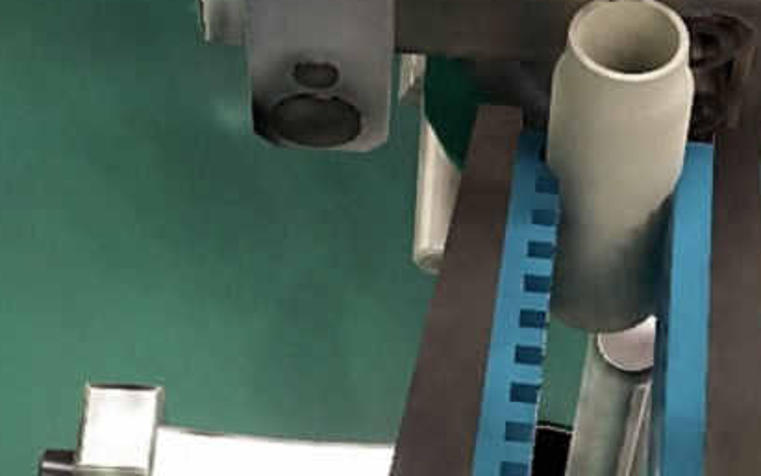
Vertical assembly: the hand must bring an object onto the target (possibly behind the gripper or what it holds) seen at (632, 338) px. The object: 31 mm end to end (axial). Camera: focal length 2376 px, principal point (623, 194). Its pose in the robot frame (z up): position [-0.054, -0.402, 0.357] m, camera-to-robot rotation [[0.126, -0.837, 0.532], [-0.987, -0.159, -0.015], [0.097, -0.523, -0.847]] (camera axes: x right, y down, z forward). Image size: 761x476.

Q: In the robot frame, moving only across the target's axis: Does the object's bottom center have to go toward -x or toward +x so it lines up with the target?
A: -x
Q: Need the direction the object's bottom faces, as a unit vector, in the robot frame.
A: [-0.16, -0.03, -0.99]
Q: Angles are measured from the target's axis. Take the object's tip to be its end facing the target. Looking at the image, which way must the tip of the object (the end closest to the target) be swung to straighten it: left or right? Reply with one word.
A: left
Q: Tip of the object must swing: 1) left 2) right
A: 1
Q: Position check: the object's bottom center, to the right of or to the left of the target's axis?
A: left
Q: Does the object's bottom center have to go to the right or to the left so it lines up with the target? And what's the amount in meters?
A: 0.0037 m right
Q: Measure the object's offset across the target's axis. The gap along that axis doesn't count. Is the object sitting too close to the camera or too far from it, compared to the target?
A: Too far
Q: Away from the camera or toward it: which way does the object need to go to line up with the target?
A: toward
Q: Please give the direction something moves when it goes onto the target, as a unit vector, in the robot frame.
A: [0.00, 0.00, -1.00]
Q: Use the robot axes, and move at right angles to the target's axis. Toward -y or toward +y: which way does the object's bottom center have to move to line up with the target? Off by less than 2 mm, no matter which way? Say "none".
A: -y
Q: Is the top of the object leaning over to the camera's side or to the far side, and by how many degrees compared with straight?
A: To the far side, 9 degrees.
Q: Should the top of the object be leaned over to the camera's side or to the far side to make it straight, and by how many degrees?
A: To the camera's side, 9 degrees.
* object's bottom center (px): (599, 286)
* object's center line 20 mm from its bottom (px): (617, 129)
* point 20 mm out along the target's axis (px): (657, 221)
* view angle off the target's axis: 29°
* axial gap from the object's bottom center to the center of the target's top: 0.0056 m
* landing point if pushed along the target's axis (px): (593, 317)
